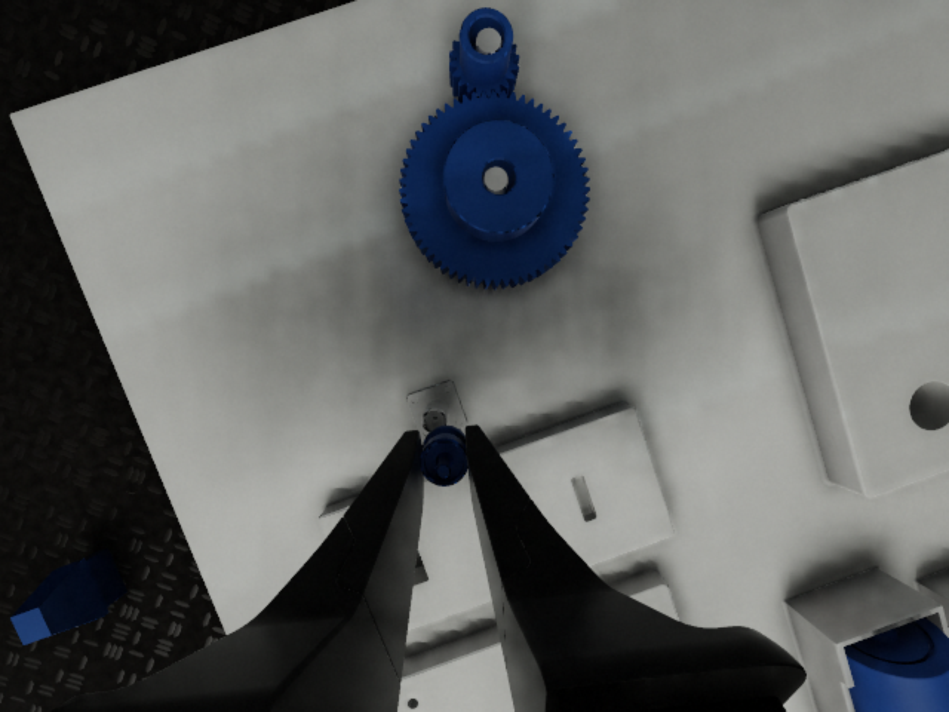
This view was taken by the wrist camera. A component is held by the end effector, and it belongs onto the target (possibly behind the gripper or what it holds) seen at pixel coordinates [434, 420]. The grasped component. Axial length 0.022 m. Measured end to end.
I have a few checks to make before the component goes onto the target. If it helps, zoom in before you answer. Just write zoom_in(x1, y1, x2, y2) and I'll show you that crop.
zoom_in(360, 360, 510, 510)
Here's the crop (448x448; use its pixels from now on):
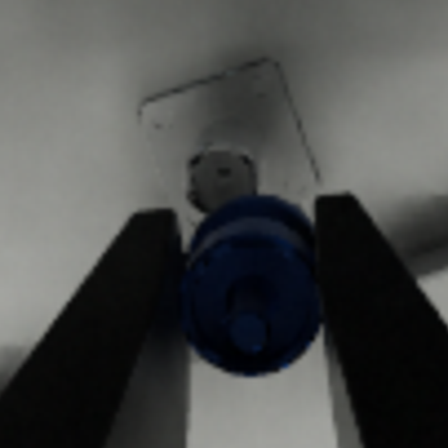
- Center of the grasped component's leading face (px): [256, 261]
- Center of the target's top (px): [220, 180]
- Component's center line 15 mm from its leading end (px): [251, 305]
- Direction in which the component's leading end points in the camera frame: [-0.05, -0.03, 1.00]
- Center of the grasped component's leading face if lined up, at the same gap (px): [220, 182]
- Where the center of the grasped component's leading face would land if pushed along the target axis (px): [256, 259]
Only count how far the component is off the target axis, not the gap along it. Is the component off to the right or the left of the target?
It's off to the right.
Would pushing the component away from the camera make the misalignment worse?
Yes
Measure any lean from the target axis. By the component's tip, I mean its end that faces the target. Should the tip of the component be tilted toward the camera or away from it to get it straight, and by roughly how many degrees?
Toward the camera, 2°
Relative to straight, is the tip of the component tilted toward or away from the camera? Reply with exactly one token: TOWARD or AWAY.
AWAY
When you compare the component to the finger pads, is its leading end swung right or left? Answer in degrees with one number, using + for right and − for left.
-1
